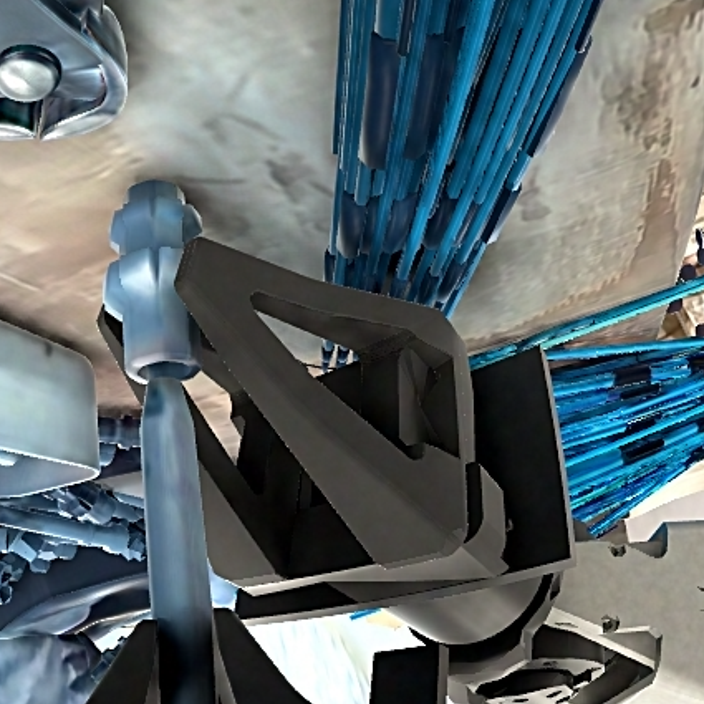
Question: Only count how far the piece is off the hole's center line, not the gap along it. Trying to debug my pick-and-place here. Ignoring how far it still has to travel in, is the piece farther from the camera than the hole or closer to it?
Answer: Farther
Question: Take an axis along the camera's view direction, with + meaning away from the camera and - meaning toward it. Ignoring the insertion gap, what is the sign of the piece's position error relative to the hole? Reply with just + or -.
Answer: +
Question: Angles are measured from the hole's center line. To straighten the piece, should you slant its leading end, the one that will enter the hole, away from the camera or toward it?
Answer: toward
